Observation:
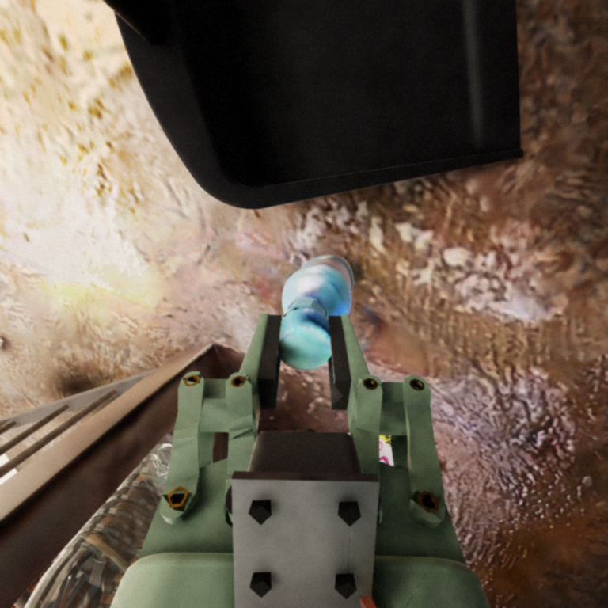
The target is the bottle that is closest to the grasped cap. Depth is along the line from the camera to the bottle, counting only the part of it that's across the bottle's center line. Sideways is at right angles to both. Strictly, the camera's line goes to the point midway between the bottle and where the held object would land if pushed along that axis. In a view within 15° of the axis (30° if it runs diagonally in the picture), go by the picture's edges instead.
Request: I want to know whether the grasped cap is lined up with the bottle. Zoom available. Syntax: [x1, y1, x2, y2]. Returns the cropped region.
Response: [270, 270, 370, 370]
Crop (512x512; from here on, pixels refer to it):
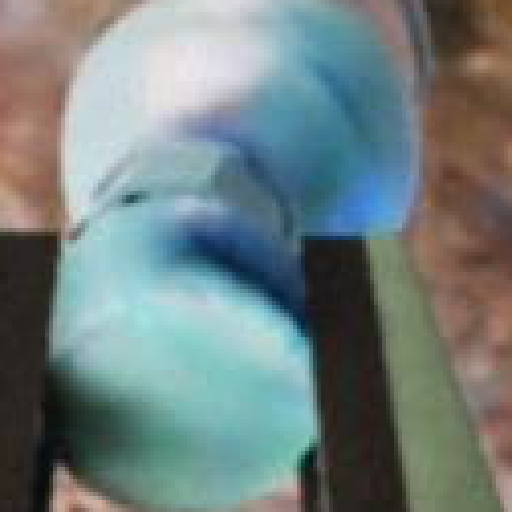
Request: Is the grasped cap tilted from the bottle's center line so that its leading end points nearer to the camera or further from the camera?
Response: Nearer
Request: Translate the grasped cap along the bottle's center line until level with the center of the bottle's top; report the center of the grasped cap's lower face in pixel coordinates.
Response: (190, 285)
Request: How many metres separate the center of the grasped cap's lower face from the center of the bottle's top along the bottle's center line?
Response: 0.008 m
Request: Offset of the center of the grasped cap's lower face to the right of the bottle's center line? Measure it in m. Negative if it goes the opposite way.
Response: 0.003
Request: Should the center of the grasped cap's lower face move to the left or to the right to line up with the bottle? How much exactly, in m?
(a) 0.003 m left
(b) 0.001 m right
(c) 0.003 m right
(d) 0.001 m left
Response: a
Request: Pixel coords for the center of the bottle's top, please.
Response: (168, 280)
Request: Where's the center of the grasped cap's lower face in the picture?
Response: (179, 307)
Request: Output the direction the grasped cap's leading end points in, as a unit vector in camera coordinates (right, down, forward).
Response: [0.01, -0.51, 0.86]
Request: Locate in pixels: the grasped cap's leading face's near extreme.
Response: (238, 202)
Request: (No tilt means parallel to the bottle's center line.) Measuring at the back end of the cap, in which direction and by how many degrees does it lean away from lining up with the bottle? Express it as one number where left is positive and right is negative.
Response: -14°
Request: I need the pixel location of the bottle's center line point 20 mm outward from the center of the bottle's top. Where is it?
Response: (136, 342)
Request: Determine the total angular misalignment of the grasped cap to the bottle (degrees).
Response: 17°
